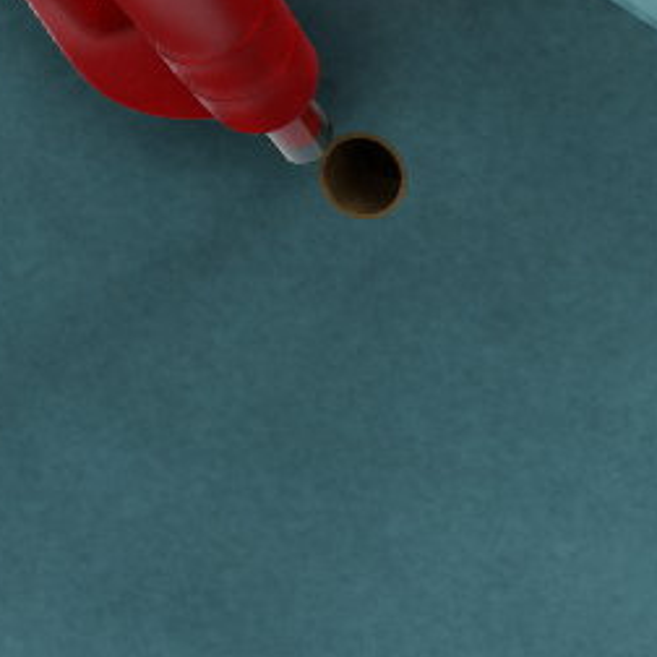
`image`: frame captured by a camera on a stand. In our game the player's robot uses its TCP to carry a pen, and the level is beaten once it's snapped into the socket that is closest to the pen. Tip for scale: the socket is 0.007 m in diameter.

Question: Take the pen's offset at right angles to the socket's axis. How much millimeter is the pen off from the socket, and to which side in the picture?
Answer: 4.3 mm to the left

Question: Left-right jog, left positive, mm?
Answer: -4.3 mm

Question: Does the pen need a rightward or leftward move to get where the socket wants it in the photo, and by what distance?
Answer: Rightward, 4.3 mm

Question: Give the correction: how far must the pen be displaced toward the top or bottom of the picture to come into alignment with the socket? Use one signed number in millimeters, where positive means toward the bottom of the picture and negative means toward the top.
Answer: +3.3 mm

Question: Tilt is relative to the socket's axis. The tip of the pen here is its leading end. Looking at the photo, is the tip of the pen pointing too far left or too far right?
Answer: It's pointing too far right.

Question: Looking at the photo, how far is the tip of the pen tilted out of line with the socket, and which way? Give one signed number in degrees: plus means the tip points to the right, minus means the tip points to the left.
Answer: 5.1°

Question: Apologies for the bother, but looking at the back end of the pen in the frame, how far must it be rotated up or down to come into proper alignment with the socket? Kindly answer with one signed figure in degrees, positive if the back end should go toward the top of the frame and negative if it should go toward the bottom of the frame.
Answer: -40.6°

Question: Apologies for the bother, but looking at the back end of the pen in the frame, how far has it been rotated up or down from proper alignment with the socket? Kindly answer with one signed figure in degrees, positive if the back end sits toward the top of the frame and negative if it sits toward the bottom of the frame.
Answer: +40.6°

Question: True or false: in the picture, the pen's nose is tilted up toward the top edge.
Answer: False
